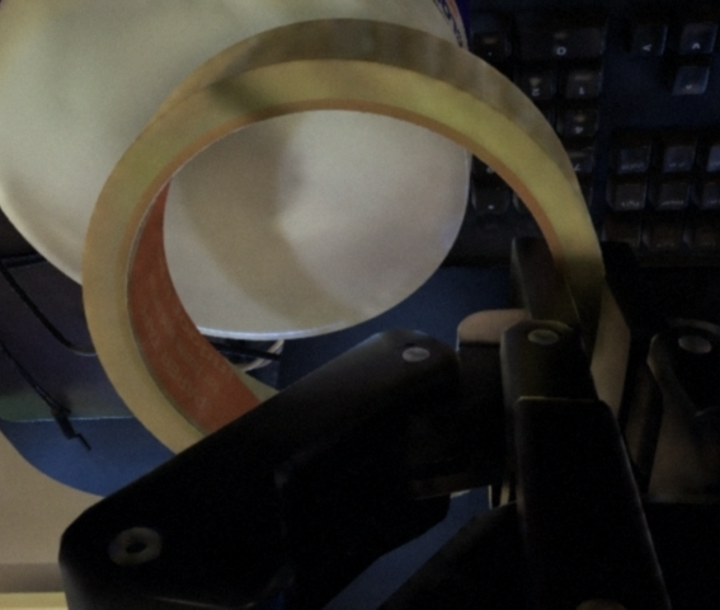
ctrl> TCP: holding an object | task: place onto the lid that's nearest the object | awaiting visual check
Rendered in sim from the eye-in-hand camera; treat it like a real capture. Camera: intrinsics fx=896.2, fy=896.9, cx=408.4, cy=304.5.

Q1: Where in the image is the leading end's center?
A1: (355, 253)
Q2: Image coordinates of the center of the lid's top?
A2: (219, 194)
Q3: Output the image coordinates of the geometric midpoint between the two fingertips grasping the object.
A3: (564, 284)
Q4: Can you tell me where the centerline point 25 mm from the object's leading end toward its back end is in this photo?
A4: (344, 319)
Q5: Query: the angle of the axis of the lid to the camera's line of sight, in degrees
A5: 42.9 degrees
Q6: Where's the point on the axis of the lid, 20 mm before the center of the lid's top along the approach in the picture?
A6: (200, 260)
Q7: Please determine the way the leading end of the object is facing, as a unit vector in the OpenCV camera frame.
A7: [0.03, -0.52, 0.86]
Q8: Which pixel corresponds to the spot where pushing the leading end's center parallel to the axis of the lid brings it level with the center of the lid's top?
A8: (361, 204)
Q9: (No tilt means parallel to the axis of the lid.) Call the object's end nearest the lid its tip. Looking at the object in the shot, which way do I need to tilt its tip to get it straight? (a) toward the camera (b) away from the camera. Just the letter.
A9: a
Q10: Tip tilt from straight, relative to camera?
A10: 16.4° away from the camera.
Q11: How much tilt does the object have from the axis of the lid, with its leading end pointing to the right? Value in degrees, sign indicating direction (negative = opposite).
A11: +3.0
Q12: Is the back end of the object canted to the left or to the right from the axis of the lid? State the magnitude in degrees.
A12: Left, 3.0 degrees
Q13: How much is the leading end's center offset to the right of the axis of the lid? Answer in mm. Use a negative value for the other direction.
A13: +30
